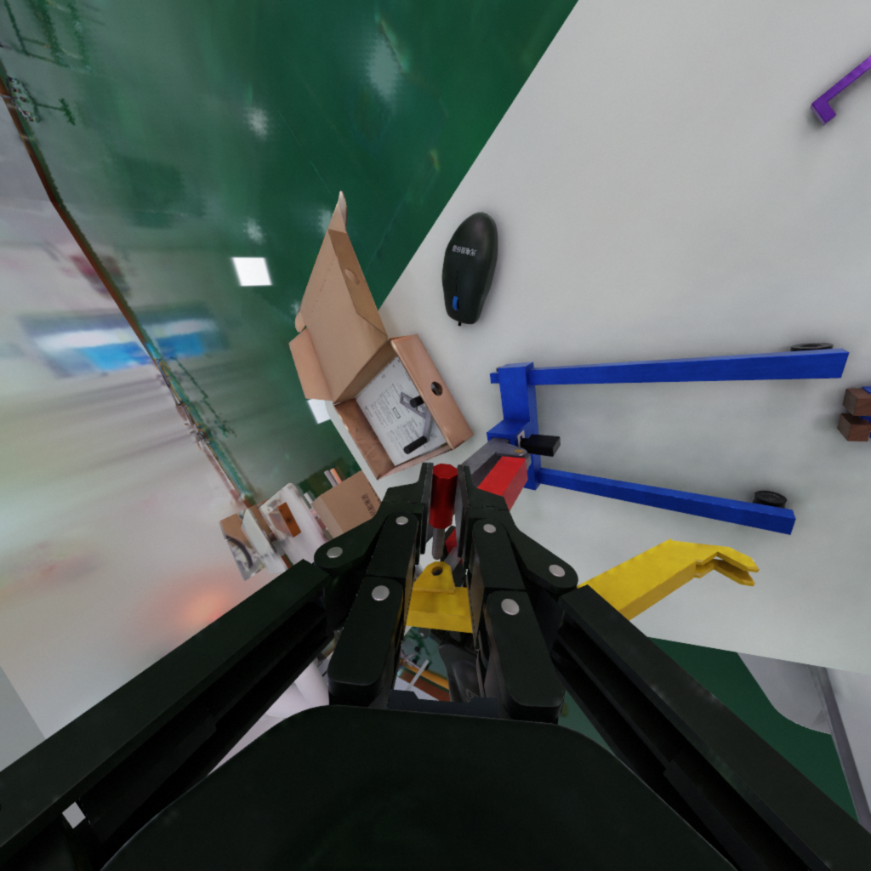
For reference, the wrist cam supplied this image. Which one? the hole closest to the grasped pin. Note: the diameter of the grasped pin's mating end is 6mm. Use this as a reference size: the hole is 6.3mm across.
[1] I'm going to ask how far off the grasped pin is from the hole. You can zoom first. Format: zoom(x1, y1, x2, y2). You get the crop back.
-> zoom(380, 510, 480, 610)
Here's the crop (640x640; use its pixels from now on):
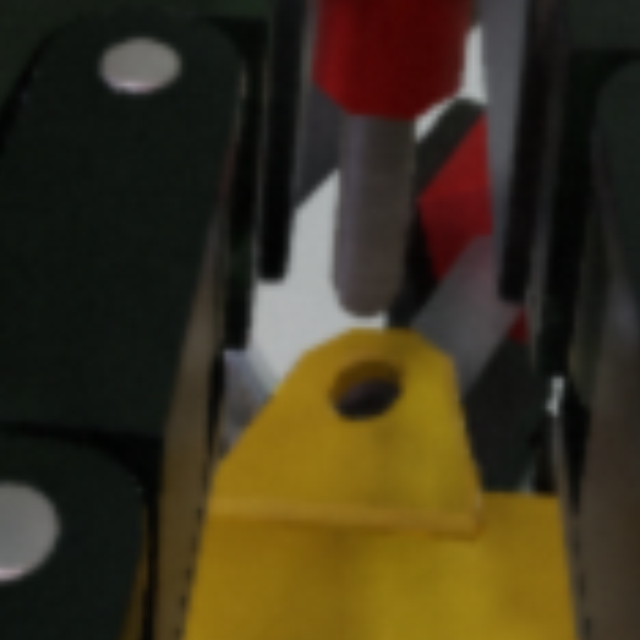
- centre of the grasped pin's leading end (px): (364, 297)
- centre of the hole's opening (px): (364, 385)
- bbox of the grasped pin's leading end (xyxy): [332, 272, 395, 324]
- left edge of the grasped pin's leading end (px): (333, 301)
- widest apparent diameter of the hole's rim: 73 px
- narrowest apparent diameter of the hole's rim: 56 px
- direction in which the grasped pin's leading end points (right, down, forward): [-0.06, 0.89, 0.44]
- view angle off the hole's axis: 45 degrees
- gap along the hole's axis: 11.5 mm
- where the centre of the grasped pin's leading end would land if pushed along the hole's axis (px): (388, 400)
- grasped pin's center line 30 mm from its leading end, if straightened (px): (295, 4)
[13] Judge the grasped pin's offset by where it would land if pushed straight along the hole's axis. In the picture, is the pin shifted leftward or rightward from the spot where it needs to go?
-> It's shifted rightward.
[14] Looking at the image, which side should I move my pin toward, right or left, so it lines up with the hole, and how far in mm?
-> Left, 1.7 mm
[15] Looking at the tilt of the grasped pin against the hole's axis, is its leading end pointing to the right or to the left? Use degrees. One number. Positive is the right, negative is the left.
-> -13
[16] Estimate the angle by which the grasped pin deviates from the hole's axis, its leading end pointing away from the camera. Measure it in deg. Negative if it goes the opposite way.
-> 9
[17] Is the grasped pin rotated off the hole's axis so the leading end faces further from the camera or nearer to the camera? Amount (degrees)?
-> further, 9 degrees
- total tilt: 15 degrees
